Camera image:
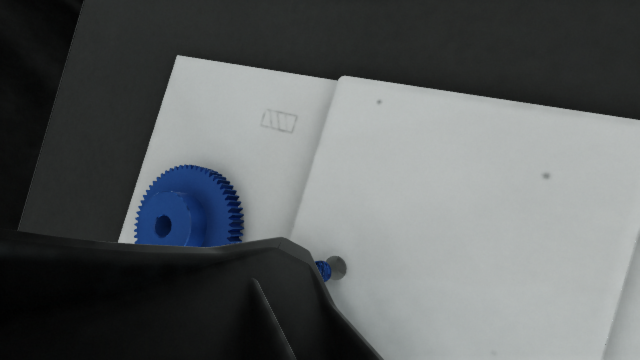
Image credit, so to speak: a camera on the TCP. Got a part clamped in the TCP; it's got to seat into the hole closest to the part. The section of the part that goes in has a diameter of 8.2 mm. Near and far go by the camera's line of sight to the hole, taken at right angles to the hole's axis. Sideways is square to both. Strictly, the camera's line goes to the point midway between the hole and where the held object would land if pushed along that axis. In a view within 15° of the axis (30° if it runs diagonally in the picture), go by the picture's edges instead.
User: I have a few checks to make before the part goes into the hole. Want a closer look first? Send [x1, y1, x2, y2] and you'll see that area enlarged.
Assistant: [290, 230, 390, 330]
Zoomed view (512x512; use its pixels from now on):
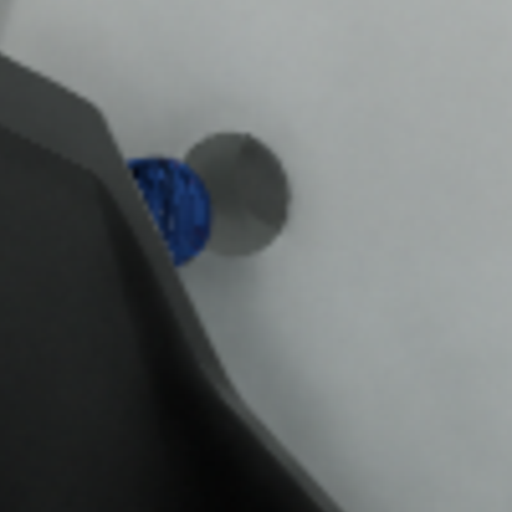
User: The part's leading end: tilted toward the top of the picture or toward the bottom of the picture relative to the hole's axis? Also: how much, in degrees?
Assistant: Hard to tell from this view: probably between 5 degrees up and 26 degrees down. I'd look again from closer, or from another side.
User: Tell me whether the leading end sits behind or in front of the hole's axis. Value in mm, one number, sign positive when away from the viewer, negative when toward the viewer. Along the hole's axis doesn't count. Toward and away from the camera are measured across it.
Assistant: +4
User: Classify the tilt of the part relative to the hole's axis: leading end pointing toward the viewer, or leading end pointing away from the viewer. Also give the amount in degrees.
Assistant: Can't tell exactly from this view: somewhere between 12 degrees toward and 20 degrees away. I'd look again from closer, or from another side.
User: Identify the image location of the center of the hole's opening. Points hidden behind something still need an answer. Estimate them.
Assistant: (230, 194)
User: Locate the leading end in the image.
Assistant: (163, 212)
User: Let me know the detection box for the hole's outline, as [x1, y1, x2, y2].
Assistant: [175, 133, 287, 256]
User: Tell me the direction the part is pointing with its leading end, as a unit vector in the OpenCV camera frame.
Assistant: [0.47, 0.14, 0.87]
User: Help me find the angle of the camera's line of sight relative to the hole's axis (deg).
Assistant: 21 degrees
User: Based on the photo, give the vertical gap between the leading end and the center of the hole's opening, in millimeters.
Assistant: 5 mm
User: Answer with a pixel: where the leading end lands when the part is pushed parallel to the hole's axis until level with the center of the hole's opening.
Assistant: (187, 203)
